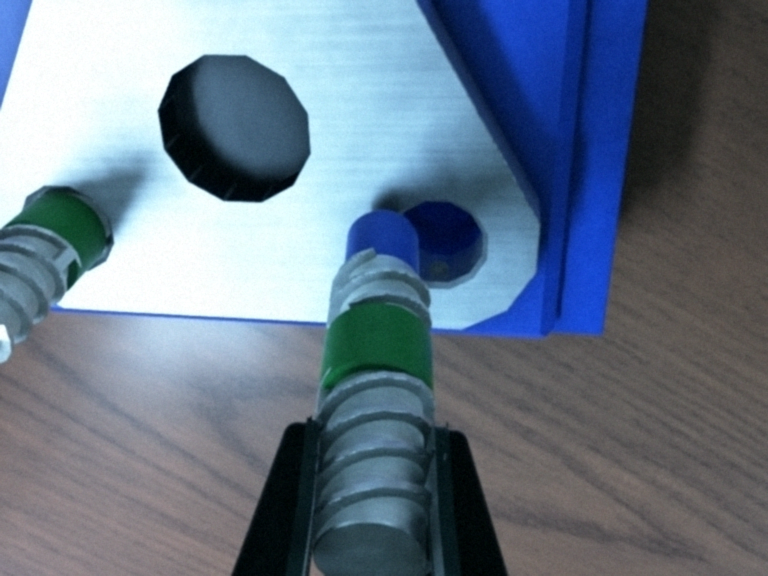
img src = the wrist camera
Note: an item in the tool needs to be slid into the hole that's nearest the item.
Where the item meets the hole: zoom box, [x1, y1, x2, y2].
[210, 120, 520, 430]
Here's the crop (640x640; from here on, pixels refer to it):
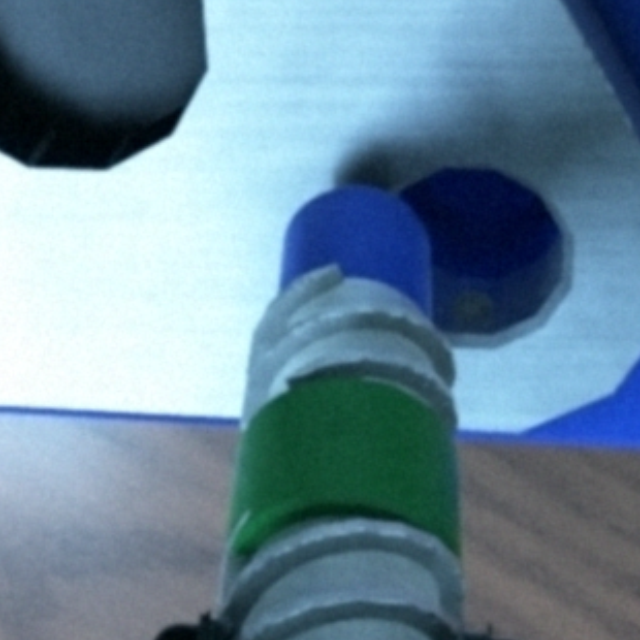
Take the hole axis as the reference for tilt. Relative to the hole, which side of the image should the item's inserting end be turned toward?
Right
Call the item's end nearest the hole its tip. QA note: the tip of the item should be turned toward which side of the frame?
Right
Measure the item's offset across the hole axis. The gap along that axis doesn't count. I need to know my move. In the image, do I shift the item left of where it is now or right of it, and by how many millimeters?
Right of it, 12.5 mm
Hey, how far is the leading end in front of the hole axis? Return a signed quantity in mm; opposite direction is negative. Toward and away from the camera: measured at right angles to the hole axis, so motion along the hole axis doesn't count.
1.9
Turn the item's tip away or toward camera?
away
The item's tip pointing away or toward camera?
toward
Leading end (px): (356, 235)
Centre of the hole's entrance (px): (468, 258)
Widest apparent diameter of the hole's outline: 202 px
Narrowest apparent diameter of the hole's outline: 176 px
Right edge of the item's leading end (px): (420, 245)
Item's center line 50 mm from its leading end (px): (343, 548)
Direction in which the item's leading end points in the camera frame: [0.02, -0.58, 0.81]
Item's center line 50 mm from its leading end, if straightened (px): (276, 504)
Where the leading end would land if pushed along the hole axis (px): (361, 218)
